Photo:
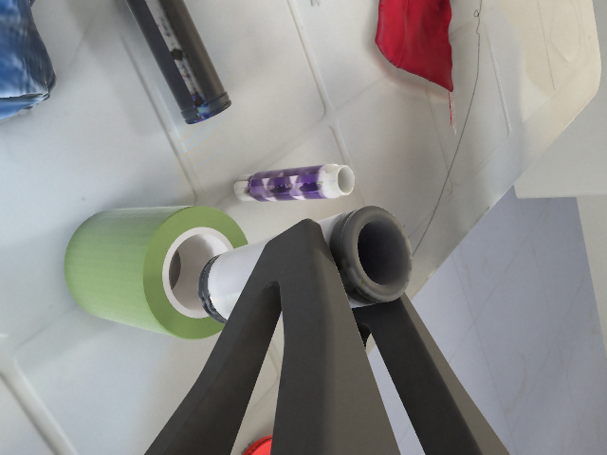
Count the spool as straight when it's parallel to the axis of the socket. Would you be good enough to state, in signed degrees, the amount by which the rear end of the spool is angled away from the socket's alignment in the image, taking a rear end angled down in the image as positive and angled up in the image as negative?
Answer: -11°
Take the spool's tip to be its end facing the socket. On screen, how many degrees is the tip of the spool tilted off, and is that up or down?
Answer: 11°, down
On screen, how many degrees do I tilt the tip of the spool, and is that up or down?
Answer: 11°, up
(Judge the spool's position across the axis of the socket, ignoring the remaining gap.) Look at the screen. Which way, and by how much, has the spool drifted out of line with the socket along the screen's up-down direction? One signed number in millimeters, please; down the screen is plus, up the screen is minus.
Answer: +3.8 mm
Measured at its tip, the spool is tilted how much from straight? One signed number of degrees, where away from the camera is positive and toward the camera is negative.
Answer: +7°
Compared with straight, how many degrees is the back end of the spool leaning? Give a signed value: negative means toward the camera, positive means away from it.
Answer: -7°
